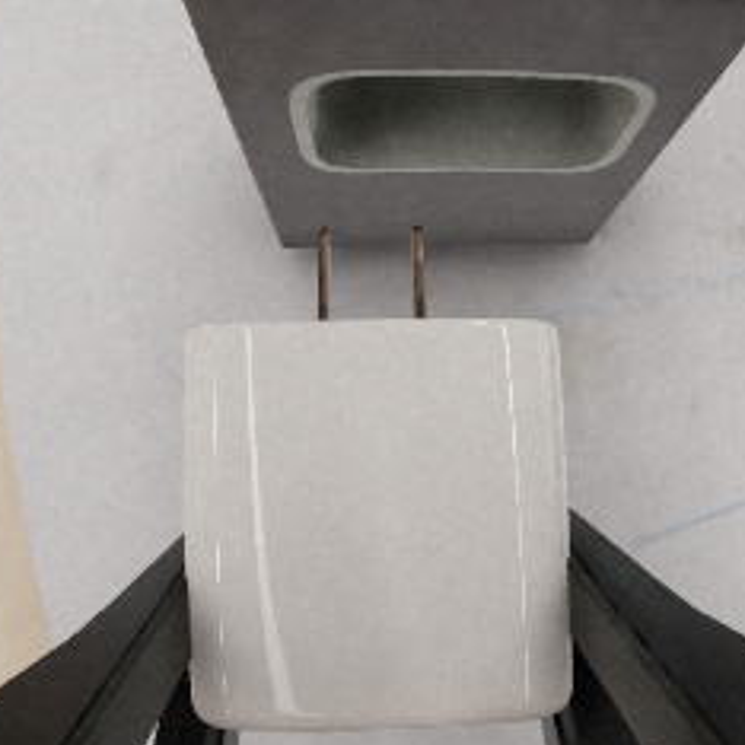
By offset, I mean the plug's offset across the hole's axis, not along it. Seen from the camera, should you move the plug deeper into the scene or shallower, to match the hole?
Deeper
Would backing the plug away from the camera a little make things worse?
No
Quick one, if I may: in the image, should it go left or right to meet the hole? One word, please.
right
